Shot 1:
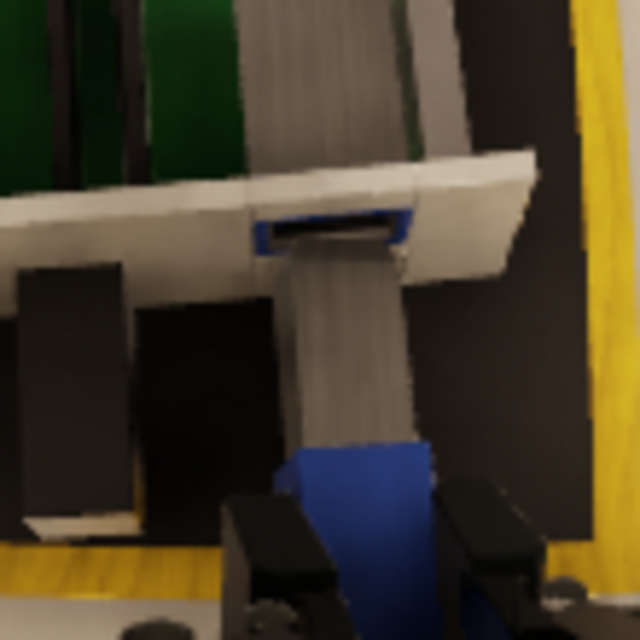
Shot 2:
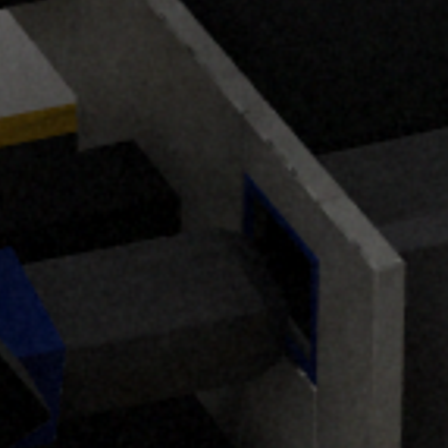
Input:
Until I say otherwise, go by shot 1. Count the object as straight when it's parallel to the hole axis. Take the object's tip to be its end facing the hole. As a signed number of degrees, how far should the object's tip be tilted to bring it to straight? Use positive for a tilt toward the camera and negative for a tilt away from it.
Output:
+1.9°
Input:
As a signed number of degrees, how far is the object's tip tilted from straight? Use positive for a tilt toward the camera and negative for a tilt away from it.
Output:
-1.9°
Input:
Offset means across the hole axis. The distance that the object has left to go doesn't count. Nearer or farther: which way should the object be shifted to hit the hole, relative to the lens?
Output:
Nearer
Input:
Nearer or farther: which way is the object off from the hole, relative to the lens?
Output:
Farther
